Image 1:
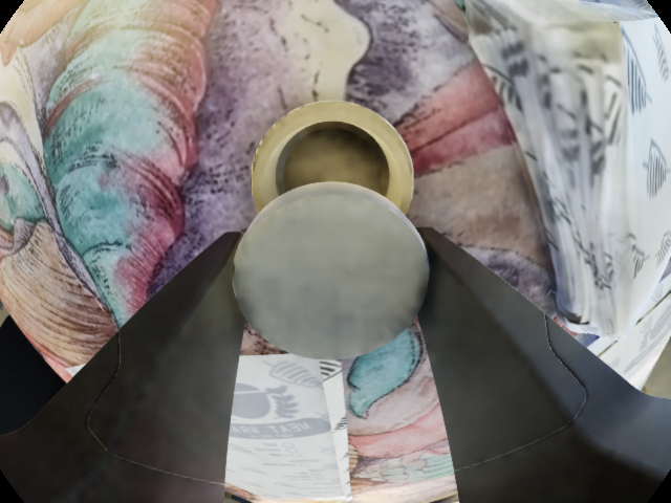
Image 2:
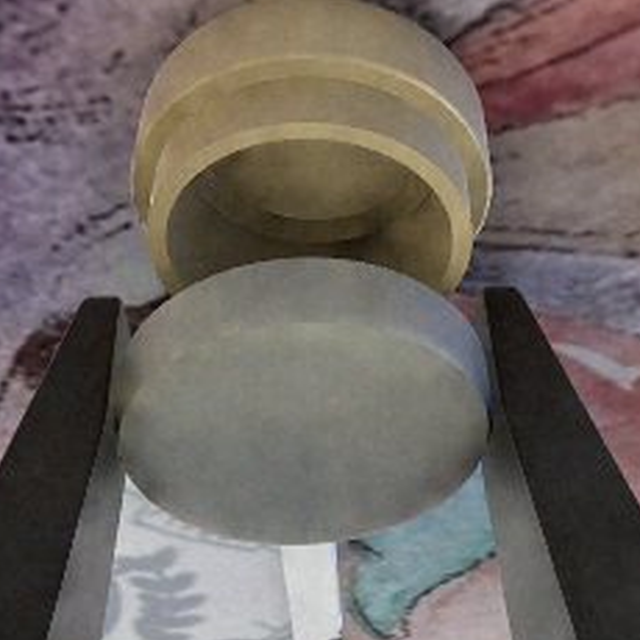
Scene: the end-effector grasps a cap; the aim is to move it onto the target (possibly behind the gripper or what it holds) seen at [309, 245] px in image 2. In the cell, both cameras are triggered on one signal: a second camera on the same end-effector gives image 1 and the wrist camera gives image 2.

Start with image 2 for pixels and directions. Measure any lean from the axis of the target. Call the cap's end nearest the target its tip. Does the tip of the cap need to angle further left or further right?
Further right
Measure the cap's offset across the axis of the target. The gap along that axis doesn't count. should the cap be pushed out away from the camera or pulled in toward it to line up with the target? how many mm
pulled in toward the camera, 16.4 mm
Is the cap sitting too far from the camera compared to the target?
Yes
